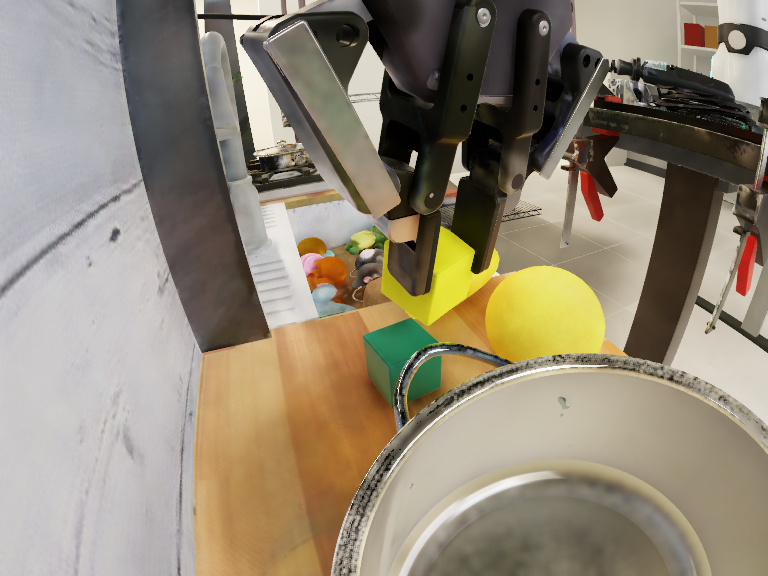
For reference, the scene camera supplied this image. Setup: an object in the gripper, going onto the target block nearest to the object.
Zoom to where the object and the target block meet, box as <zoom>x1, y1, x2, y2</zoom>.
<zoom>340, 240, 540, 440</zoom>
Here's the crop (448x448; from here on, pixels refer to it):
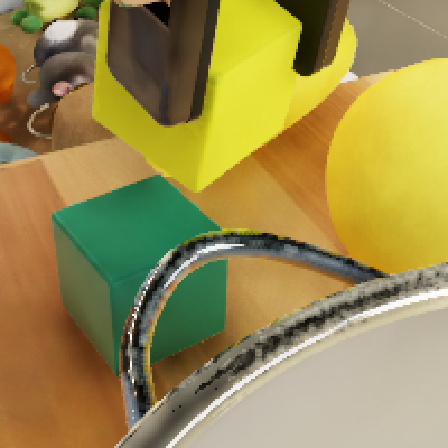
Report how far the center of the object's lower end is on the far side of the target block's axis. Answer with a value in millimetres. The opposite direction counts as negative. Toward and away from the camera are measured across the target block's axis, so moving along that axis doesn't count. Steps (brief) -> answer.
Bottom at (188, 123), target block at (137, 222)
Gap along the axis ≈ 21.8 mm
Pushed straight on, it lands at (189, 207)
Its miss has a component of 13.8 px away from the camera
Scale that way ≈ 2.75 px/mm
Offset = 13.8 / 2.75 = 5.0 mm
So: 5.0
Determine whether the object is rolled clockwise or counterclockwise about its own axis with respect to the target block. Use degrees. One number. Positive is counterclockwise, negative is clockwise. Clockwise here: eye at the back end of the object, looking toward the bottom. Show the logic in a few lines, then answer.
Across its bottom, its midline runs from (138, 88) to (242, 161)
Matched to the target block, that would run from (153, 82) to (228, 169)
So it's rolled about 16° counterclockwise
So: 16
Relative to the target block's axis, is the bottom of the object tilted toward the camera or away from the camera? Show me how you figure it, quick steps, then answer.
If it were straight, the object would be seen about 59° from end-on
It's seen about 48° from end-on
Its back end leans 59 - 48 = 11° toward the camera, so its bottom points away from the camera
So: away
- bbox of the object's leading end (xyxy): [89, 61, 285, 197]
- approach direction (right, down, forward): [0.07, 0.87, 0.50]
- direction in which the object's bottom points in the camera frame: [-0.06, 0.75, 0.66]
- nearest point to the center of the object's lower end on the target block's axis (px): (133, 138)
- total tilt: 14°
